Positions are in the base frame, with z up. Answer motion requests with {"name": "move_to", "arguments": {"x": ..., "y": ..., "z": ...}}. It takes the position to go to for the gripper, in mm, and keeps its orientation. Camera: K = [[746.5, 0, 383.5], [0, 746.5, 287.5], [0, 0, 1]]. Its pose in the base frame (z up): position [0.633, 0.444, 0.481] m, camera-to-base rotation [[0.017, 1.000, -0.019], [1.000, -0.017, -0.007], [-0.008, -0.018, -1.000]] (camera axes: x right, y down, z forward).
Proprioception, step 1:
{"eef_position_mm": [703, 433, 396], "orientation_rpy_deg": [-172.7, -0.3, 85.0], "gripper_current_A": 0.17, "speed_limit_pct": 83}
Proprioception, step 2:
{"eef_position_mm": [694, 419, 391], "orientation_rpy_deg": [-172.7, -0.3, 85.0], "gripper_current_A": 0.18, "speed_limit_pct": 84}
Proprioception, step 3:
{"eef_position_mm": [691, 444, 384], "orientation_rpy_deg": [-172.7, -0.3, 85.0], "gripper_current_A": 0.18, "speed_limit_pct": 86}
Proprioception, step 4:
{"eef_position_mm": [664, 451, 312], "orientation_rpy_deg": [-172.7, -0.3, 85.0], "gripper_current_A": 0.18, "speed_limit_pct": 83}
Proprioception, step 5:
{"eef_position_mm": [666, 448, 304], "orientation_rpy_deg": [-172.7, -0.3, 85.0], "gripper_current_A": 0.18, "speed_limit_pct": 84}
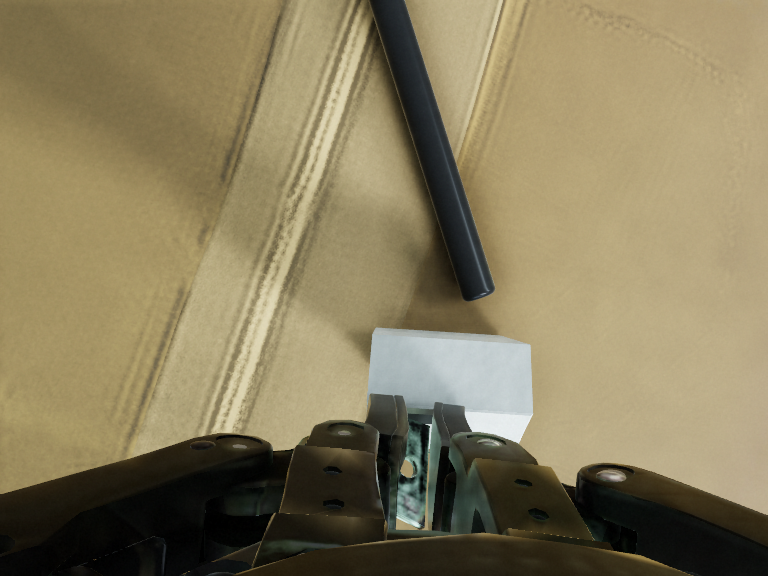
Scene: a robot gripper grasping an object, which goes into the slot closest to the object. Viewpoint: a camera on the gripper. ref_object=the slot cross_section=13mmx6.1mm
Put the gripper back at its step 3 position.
{"name": "move_to", "arguments": {"x": 691, "y": 444, "z": 384}}
